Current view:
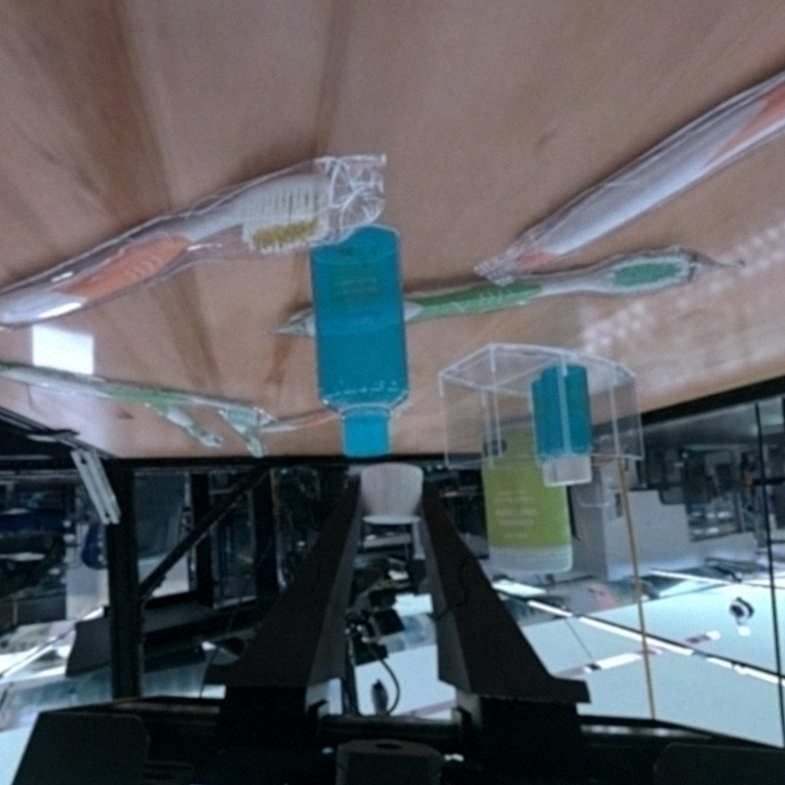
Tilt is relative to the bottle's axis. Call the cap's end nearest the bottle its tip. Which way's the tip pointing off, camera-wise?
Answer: Away from the camera.

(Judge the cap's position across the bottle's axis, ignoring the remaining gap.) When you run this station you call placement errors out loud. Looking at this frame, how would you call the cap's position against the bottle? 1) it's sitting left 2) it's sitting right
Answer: 2

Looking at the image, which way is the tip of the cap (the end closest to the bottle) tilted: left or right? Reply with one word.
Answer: right

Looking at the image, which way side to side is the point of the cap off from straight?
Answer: Right

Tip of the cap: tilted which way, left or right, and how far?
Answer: 3.7° to the right
